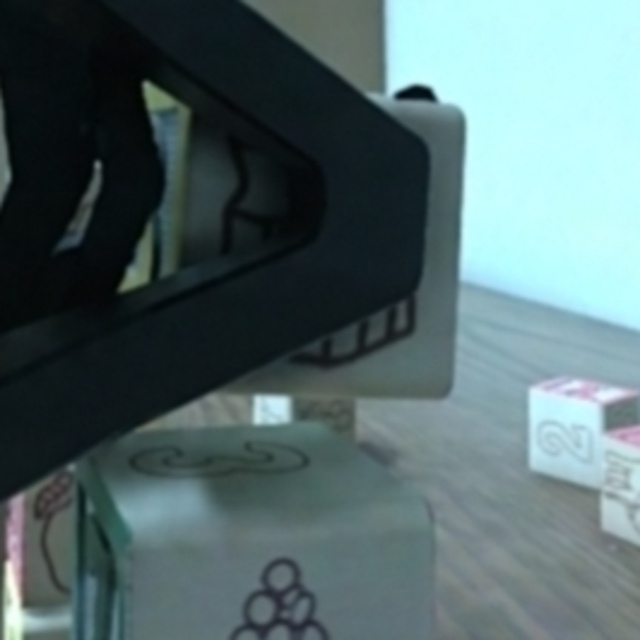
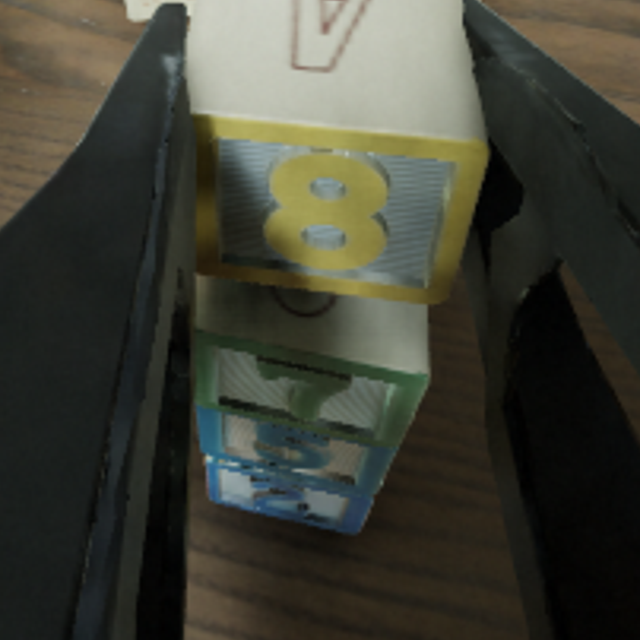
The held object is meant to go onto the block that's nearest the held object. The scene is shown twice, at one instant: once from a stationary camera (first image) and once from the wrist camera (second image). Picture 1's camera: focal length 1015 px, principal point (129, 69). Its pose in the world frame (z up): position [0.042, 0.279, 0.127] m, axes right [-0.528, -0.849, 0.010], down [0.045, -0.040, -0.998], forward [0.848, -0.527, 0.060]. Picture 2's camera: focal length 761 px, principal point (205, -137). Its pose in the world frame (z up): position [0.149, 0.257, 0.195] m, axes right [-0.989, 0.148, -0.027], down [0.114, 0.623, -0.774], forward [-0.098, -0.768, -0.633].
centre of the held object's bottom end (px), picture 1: (255, 370)
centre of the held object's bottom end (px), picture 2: (316, 175)

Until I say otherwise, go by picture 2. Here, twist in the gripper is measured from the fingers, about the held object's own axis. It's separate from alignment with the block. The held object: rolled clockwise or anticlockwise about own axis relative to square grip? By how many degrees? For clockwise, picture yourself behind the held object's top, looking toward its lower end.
clockwise, 8°
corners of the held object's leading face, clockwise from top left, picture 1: (90, 340), (320, 350), (454, 406), (164, 398)
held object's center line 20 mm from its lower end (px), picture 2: (323, 73)

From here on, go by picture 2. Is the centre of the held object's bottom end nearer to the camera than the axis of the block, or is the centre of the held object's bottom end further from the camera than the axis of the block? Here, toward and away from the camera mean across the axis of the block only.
further

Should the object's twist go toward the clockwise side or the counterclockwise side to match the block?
clockwise

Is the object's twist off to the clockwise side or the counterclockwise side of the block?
counterclockwise

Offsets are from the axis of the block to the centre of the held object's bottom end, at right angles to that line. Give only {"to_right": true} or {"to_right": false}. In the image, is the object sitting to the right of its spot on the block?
{"to_right": false}

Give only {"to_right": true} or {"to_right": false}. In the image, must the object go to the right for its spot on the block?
{"to_right": true}

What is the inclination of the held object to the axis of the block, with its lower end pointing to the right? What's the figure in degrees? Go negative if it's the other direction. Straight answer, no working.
2

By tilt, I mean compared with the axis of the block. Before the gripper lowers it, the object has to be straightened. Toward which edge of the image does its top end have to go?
Right
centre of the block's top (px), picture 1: (236, 461)
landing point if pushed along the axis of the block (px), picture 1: (254, 457)
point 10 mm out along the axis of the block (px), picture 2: (320, 191)
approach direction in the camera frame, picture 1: [-0.01, 1.00, -0.06]
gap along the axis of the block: 9.3 mm
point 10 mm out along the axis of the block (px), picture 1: (236, 366)
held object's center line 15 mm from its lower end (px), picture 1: (265, 231)

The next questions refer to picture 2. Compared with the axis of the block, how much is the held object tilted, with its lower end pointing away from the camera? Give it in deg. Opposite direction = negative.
-5

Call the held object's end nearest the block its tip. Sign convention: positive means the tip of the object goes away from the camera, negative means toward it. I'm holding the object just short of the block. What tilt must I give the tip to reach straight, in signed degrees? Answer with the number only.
5
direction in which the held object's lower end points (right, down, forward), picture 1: [-0.08, 0.99, -0.10]
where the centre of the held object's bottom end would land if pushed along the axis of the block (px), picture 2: (311, 210)
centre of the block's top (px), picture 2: (315, 228)

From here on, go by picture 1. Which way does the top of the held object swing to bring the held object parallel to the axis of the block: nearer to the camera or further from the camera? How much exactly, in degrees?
nearer, 3°

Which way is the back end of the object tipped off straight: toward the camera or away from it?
The back end is tipped away from the camera.

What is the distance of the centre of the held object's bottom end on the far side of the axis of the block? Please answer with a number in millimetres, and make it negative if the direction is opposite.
1.4

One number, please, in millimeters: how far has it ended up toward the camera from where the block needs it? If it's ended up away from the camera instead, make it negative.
-1.4 mm

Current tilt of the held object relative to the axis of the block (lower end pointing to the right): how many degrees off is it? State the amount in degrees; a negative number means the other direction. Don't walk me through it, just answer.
-4
